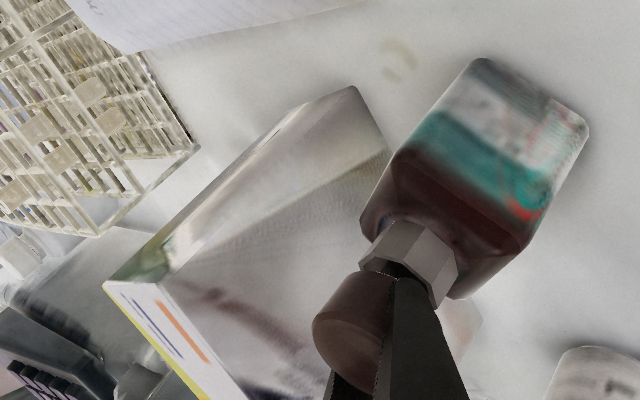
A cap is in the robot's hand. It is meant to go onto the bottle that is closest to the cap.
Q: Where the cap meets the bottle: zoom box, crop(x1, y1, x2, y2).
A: crop(330, 180, 530, 380)
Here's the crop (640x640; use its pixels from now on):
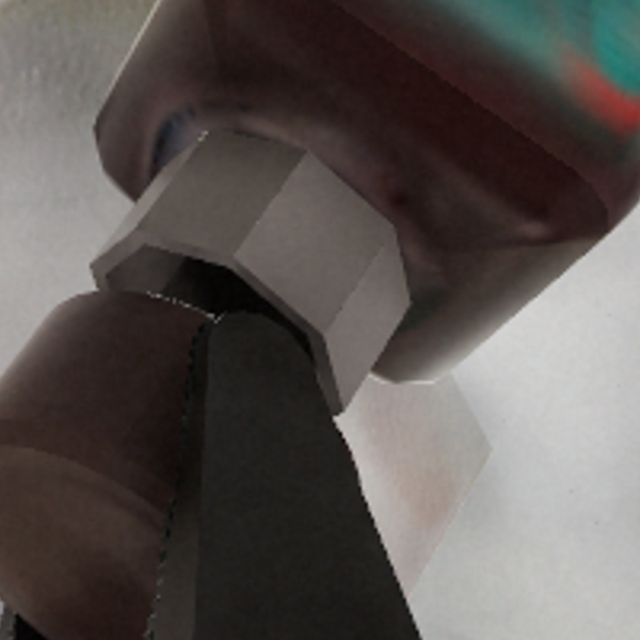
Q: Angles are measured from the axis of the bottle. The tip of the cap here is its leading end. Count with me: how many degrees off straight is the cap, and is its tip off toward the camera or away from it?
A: 6 degrees, away from the camera.
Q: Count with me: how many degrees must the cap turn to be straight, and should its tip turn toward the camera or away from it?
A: 6 degrees, toward the camera.
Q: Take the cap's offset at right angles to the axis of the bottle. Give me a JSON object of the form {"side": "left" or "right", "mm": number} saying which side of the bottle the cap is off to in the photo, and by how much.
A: {"side": "right", "mm": 2.5}
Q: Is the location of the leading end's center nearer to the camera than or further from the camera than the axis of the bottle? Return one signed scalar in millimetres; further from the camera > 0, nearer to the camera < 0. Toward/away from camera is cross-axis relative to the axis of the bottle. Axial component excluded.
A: 0.2
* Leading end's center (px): [194, 424]
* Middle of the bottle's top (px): [213, 336]
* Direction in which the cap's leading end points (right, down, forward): [0.54, -0.58, 0.62]
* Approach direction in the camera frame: [0.56, -0.63, 0.53]
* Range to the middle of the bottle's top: 14.2 cm
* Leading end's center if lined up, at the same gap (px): [167, 403]
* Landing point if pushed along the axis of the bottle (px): [240, 356]
